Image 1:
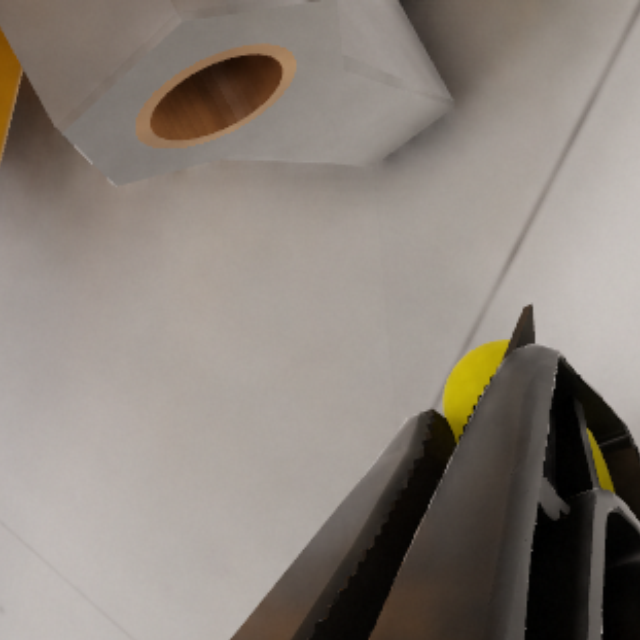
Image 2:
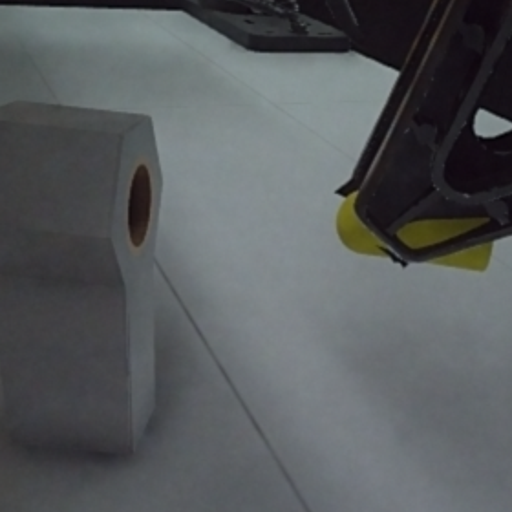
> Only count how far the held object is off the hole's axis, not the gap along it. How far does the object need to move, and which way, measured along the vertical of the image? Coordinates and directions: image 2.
1.2 mm toward the bottom
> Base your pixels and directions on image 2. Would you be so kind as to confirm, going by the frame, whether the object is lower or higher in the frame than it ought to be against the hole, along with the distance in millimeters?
Higher, 1.2 mm
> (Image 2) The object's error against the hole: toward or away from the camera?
Away
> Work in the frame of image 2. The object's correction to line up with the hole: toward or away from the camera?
Toward
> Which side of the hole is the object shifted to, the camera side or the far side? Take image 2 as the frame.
The far side, 9.6 mm.
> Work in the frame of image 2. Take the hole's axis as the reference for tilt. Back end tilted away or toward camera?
toward
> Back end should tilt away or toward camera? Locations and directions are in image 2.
away
